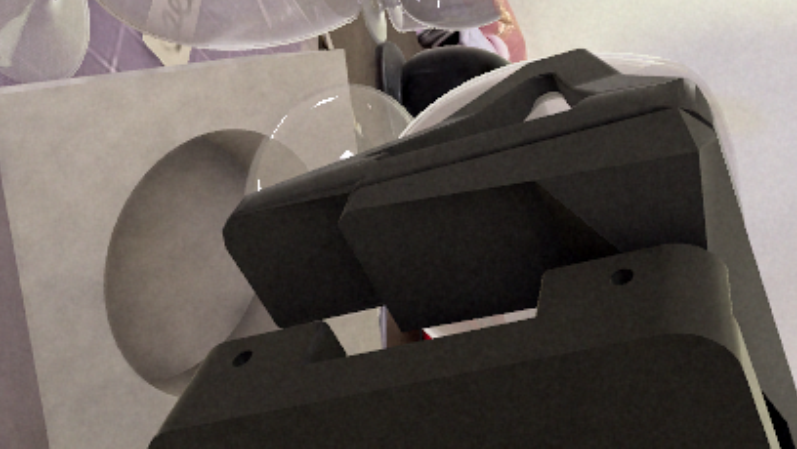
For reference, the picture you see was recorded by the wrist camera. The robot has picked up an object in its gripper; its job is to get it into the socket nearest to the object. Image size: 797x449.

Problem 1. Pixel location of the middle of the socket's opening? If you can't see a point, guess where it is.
x=232, y=260

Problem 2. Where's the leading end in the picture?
x=348, y=199

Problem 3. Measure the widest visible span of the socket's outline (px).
277

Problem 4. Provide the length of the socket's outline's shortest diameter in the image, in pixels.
218

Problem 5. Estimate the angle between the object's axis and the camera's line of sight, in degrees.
38.5

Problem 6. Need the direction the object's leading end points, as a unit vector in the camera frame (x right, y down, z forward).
[-0.80, 0.01, 0.60]

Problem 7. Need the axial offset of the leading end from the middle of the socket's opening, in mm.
8.5

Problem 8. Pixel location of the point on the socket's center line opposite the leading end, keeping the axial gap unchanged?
x=255, y=263

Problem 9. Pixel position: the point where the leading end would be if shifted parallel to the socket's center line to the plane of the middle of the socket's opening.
x=326, y=198

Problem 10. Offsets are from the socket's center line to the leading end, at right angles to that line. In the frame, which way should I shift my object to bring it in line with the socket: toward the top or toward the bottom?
bottom

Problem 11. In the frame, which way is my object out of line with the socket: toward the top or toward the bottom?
top

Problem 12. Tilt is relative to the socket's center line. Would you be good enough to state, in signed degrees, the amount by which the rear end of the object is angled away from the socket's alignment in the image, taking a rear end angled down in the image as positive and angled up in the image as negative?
+2.5°

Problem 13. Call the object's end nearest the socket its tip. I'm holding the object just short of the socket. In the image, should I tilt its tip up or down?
Down

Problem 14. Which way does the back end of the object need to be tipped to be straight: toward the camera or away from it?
The back end needs to be tipped away from the camera.

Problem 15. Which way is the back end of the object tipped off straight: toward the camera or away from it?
The back end is tipped toward the camera.

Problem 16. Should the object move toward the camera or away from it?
toward

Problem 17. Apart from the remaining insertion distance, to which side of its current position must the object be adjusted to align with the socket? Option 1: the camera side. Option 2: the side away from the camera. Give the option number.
1
